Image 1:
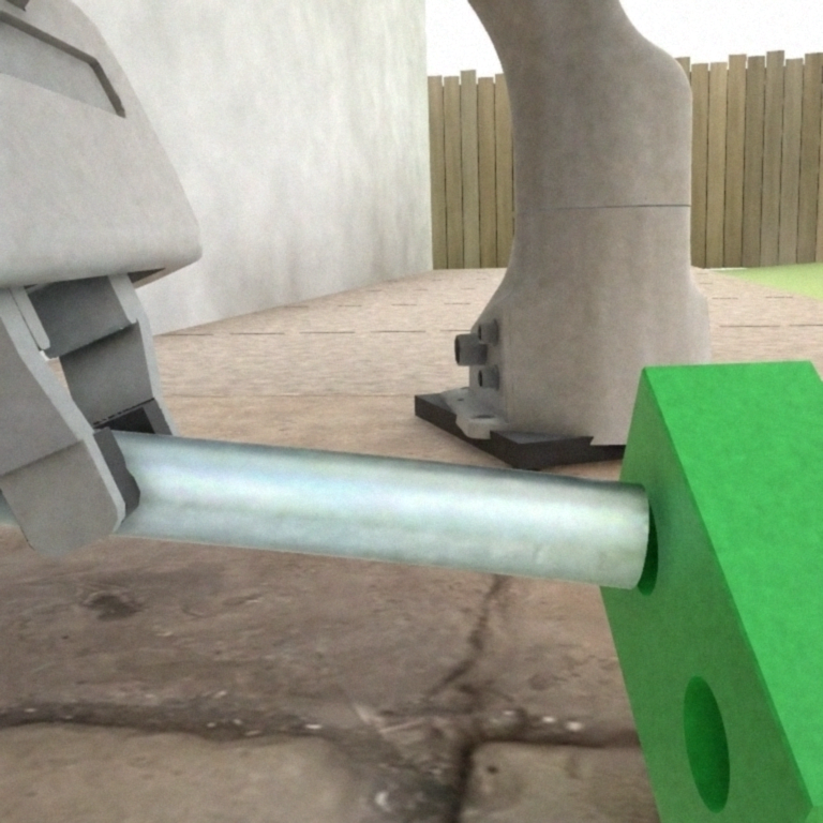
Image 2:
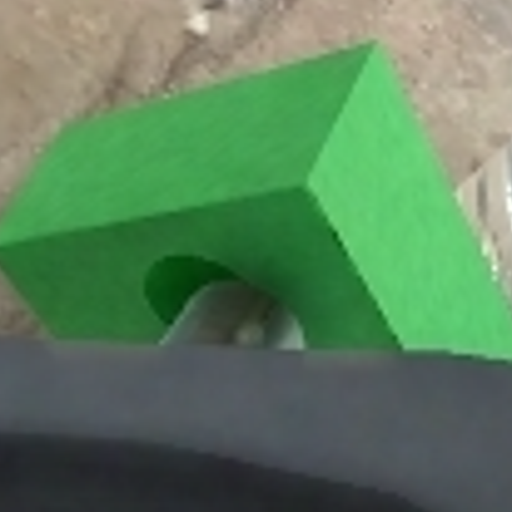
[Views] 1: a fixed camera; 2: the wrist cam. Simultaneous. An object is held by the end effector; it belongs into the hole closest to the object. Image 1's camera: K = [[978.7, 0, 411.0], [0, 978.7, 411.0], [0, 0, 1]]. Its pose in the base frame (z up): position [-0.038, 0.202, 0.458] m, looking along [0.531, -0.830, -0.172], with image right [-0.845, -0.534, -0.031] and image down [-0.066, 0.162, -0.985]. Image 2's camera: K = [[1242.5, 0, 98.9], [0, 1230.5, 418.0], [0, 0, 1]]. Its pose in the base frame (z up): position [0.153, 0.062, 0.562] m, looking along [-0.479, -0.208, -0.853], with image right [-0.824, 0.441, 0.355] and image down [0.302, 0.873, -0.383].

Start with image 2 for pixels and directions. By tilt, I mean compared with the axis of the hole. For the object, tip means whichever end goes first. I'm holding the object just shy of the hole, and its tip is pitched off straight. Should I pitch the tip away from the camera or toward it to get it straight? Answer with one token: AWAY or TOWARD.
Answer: TOWARD

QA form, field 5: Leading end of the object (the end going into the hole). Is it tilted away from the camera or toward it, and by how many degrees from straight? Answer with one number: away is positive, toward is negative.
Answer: 8°

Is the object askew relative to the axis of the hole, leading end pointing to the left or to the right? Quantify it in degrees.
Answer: 4 degrees right

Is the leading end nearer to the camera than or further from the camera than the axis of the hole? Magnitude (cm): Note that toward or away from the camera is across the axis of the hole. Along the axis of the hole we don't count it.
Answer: 0.22 cm nearer

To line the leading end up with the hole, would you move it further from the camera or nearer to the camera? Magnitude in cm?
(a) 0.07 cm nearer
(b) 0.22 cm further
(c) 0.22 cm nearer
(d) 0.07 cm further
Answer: b
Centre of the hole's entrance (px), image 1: (641, 541)
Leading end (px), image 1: (638, 536)
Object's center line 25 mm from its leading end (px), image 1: (515, 524)
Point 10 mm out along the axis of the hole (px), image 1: (595, 543)
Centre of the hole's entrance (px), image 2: (204, 303)
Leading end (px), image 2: (245, 331)
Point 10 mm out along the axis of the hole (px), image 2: (182, 345)
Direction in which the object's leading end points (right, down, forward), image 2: [0.44, -0.65, 0.62]
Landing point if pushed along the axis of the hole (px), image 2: (251, 318)
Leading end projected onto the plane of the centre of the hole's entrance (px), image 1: (652, 535)
